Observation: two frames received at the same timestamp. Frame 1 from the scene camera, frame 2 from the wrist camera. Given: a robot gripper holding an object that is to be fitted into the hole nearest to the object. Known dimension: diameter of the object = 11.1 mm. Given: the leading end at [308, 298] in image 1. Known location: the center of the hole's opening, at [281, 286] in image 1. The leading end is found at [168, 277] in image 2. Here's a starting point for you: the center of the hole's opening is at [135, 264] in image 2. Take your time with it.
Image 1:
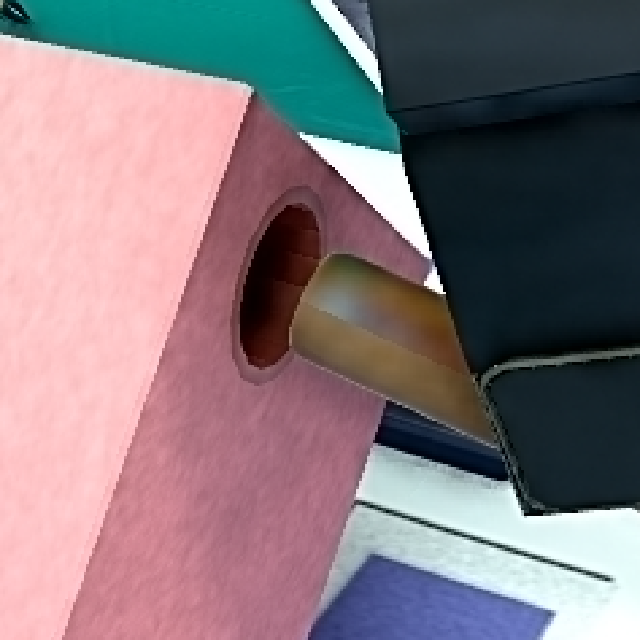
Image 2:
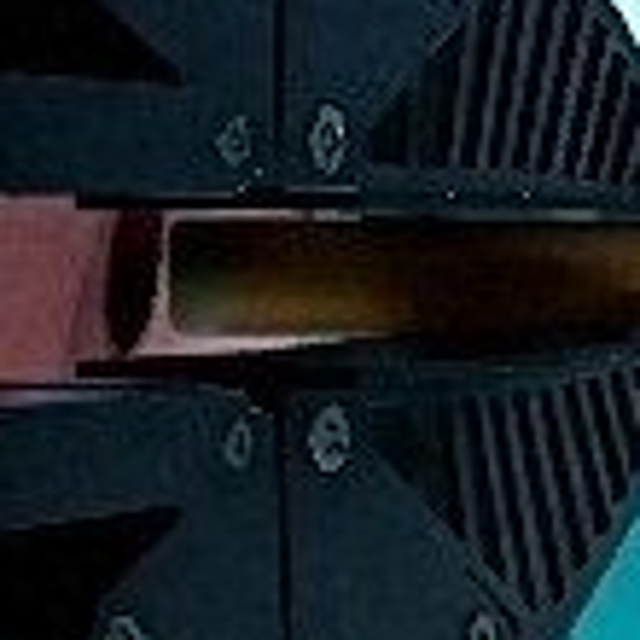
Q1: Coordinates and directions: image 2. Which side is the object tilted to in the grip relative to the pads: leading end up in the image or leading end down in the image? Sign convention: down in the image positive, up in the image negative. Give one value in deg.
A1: 0

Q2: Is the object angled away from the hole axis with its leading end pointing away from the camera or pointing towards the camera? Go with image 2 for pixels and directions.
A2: towards

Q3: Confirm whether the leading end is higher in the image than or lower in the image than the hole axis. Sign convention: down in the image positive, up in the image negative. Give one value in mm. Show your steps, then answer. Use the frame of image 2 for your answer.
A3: Leading end at [168, 277], hole at [135, 264]
Gap along the axis ≈ 3.4 mm
Pushed straight in, it lands at [135, 272]
Its miss has a component of 7.9 px down in the image
Scale that way ≈ 10.81 px/mm
Offset = 7.9 / 10.81 = 0.7 mm
So: 0.7

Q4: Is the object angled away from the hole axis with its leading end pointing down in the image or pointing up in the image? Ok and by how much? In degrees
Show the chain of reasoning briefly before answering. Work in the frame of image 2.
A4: Leading end at [168, 277]
30 mm back along its center line: [479, 276]
If it were straight, that would be at [475, 322]
The difference has a component of 46.3 px up in the image
At about 10.76 px/mm, that's 46.3 / 10.76 = 4.3 mm
Its tail end leans asin(4.3 / 30) = 8° that way, so its leading end points down in the image
So: 8° down

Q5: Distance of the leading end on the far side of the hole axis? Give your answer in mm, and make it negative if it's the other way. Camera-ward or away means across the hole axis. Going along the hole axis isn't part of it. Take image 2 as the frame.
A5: 0.3
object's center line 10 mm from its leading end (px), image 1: [403, 341]
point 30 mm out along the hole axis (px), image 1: [576, 361]
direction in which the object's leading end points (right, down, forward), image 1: [-0.87, -0.38, 0.32]
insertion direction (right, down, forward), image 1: [-0.85, -0.17, 0.49]
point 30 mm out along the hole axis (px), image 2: [440, 309]
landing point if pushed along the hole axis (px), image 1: [278, 289]

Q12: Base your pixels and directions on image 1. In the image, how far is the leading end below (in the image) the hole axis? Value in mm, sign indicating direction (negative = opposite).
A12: 0.4
